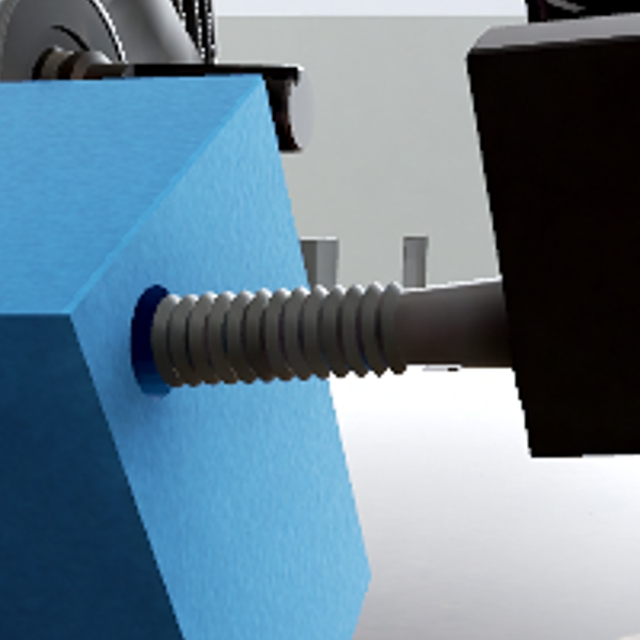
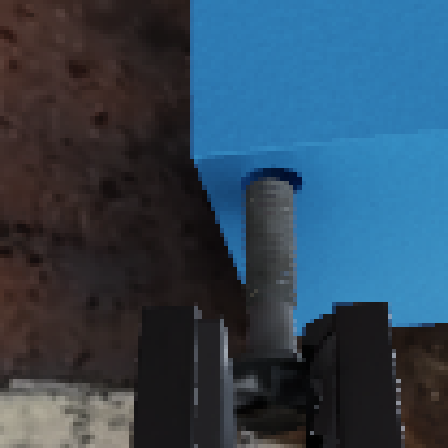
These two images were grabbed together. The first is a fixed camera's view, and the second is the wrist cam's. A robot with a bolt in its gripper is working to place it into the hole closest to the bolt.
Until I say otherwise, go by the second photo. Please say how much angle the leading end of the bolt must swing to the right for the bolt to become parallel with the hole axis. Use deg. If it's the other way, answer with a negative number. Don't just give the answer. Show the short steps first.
Leading end at (268, 193)
30 mm back along its center line: (271, 372)
If it were straight, that would be at (276, 377)
The difference has a component of 4.5 px to the left
At about 7.1 px/mm, that's 4.5 / 7.1 = 0.6 mm
Its back end leans asin(0.6 / 30) = 1° that way, so its leading end points to the right
Answer: -1

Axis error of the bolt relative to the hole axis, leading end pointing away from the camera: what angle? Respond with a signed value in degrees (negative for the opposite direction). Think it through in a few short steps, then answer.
If it were straight, the bolt would be seen about 60° from end-on
It's seen about 57° from end-on
Its back end leans 60 - 57 = 3° nearer to the camera, so its leading end points further from the camera
Answer: +3

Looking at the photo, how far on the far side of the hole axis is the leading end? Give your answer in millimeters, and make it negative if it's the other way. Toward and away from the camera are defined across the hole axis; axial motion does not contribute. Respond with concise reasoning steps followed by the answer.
The second photo: leading end at (268, 193), hole at (271, 183)
The first photo: leading end at (175, 341), hole at (157, 342)
Let g be the gap along the axis, d the offset away from the second photo's camera, and s the offset to the right in the second photo
s ≈ -0.5 mm
In the second photo it looks 1.4 mm out along the axis: 0.86 g + 0.5 d = 1.4
In the first photo it looks -0.1 mm across the axis (down is positive): 0.89 d - 0.46 s = -0.1
Solving: g = 1.8 mm, d = -0.4 mm
Answer: -0.4

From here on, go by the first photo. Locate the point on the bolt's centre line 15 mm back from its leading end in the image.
(347, 331)

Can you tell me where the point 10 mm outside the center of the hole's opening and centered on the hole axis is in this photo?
(272, 341)

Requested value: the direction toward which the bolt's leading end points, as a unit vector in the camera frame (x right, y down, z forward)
[-0.99, 0.06, 0.14]

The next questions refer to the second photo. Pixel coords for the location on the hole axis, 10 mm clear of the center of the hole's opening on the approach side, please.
(274, 241)

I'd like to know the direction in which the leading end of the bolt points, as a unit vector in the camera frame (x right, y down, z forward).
[-0.02, -0.88, 0.47]

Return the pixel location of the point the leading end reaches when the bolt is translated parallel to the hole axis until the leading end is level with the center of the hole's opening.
(268, 182)

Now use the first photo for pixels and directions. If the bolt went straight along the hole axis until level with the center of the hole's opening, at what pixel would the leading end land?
(154, 341)
